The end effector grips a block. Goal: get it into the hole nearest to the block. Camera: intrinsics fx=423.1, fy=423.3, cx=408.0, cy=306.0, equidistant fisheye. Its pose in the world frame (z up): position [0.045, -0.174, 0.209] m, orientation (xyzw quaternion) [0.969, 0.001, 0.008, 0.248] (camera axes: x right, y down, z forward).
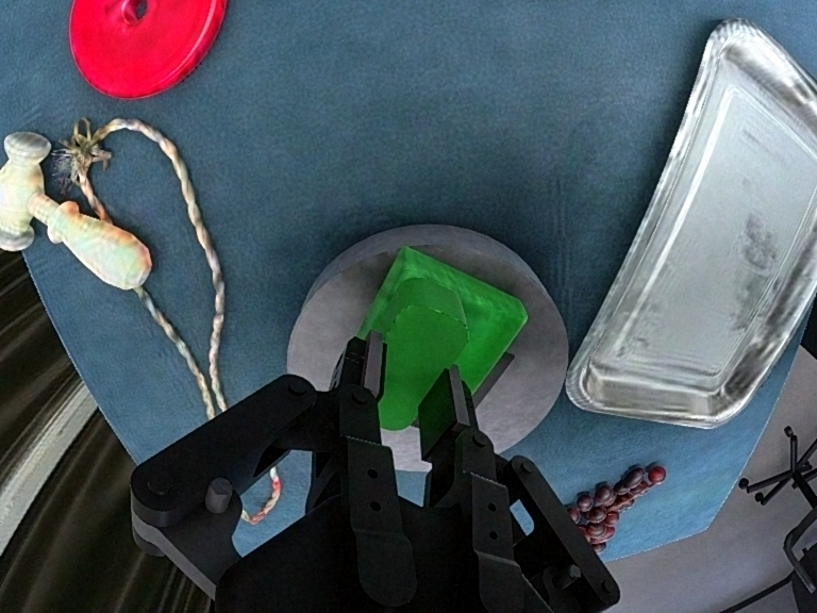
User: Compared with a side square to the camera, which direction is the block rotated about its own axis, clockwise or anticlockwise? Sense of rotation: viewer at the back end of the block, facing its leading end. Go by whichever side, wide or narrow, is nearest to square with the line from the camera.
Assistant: Clockwise
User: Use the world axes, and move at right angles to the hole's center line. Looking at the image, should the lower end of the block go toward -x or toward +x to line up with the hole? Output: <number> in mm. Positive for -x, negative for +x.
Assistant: 0
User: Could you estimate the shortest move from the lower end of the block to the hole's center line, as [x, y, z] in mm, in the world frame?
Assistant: [0.4, -35.6, 0.0]
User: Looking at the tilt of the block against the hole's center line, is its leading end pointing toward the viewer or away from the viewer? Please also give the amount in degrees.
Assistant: 0°
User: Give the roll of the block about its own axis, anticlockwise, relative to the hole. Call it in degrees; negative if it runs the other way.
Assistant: 0
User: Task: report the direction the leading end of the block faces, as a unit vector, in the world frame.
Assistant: [0.00, 0.00, -1.00]
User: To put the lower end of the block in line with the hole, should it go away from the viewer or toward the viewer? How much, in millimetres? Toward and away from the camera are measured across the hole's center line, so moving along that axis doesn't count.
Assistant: Away, 35 mm
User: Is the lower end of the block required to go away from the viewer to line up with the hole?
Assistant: Yes
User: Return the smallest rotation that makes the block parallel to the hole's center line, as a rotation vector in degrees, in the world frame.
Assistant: [0, 0, 0]
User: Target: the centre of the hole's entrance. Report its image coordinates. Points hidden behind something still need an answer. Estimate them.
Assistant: x=430, y=381
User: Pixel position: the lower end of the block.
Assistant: x=431, y=327
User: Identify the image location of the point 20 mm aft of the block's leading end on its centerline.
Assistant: x=434, y=350
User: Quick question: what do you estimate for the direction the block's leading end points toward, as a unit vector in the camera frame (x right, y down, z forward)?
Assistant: [-0.01, -0.48, 0.88]
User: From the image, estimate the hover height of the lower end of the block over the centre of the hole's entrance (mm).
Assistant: 2 mm
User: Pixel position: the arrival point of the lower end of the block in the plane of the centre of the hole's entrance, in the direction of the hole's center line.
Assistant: x=431, y=325
